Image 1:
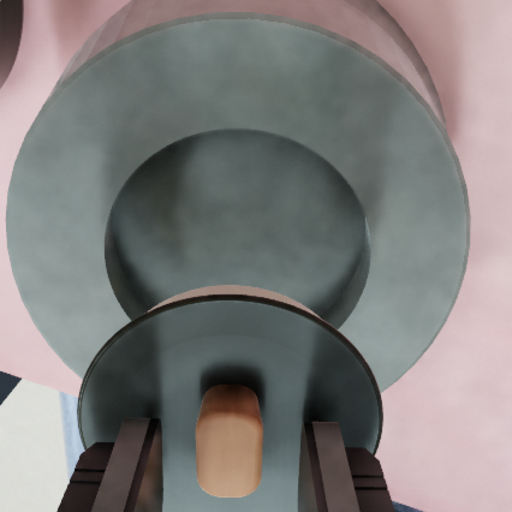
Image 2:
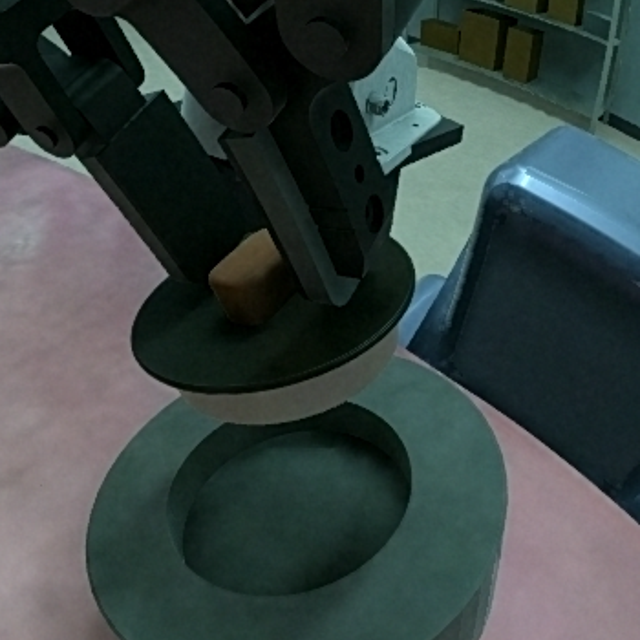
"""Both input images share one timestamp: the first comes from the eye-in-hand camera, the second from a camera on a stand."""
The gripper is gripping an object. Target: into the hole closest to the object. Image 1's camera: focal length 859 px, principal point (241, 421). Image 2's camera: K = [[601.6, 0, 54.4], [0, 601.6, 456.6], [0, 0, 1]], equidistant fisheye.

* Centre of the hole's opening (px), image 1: (237, 260)
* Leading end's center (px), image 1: (231, 388)
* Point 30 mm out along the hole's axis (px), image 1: (233, 331)
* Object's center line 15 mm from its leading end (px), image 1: (229, 434)
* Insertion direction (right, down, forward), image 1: [0.02, -0.62, 0.78]
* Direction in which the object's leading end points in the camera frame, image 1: [0.01, -0.63, 0.78]
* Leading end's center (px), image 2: (284, 343)
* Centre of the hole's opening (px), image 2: (285, 484)
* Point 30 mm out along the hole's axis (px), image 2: (253, 389)
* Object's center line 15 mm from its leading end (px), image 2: (264, 284)
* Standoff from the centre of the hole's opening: 32.4 mm
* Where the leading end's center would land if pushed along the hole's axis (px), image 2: (314, 449)
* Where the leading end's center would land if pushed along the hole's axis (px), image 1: (235, 307)

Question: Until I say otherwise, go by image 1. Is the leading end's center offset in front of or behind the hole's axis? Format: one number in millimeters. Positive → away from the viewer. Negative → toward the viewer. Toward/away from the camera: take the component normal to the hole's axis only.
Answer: 12.5

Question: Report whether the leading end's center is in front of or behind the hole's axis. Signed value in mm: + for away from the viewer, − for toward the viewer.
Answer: 12.5

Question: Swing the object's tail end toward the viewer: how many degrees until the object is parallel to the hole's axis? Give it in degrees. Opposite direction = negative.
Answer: 0
